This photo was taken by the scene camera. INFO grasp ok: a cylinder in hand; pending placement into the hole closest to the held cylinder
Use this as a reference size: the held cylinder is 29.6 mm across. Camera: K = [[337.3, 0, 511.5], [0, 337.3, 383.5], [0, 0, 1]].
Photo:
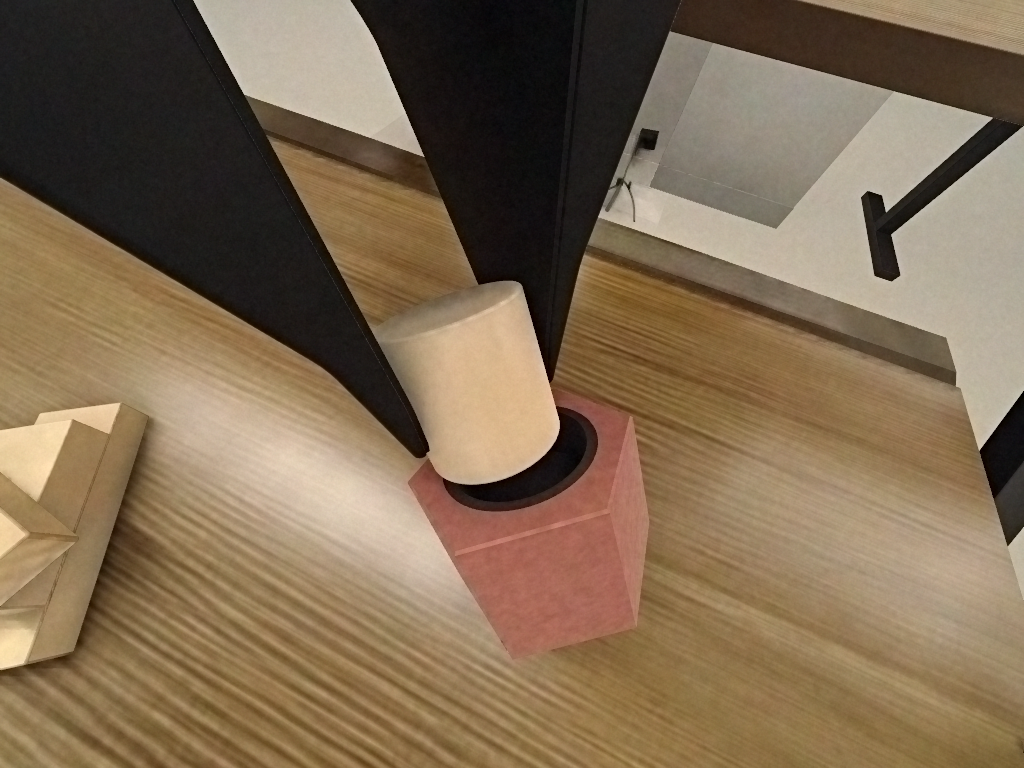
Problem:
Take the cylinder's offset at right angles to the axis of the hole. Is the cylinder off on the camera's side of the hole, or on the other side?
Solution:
the camera's side
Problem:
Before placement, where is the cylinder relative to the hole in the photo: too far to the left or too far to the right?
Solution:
It's too far to the left.
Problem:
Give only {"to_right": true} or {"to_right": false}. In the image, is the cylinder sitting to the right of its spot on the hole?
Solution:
{"to_right": false}
